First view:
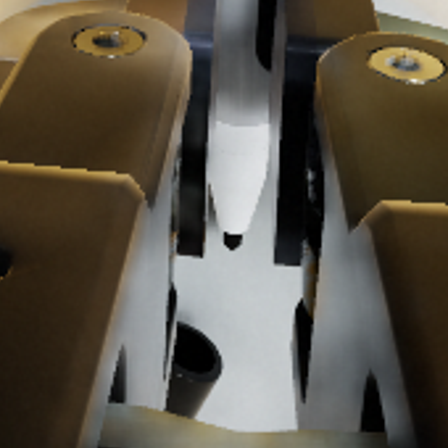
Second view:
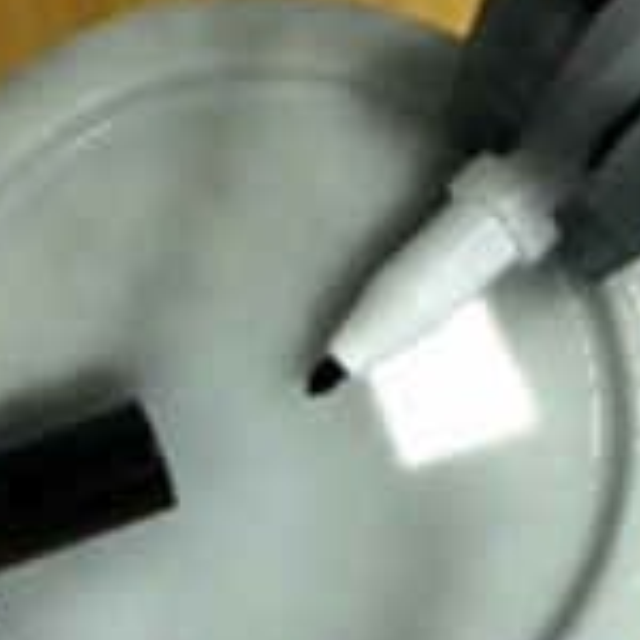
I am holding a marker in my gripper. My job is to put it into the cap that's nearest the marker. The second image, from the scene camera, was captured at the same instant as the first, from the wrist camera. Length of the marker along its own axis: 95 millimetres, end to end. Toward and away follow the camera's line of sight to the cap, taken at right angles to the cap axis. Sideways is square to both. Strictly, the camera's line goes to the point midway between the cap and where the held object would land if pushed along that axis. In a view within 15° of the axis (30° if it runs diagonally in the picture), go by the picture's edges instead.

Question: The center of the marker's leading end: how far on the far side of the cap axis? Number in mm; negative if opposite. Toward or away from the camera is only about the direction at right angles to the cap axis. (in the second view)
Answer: 3.6

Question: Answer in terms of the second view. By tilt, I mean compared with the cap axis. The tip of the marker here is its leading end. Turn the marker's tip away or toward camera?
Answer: toward
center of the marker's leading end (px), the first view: [231, 251]
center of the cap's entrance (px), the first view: [188, 349]
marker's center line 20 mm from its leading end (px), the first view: [240, 113]
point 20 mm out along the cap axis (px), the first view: [258, 226]
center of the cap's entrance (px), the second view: [159, 450]
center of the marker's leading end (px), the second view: [304, 396]
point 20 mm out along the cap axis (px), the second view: [386, 365]
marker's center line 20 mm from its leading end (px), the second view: [478, 234]
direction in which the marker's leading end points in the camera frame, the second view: [-0.73, 0.68, 0.06]
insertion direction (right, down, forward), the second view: [-0.94, 0.35, 0.00]
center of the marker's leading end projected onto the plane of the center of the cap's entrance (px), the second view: [161, 450]
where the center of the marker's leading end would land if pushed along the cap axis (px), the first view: [187, 329]
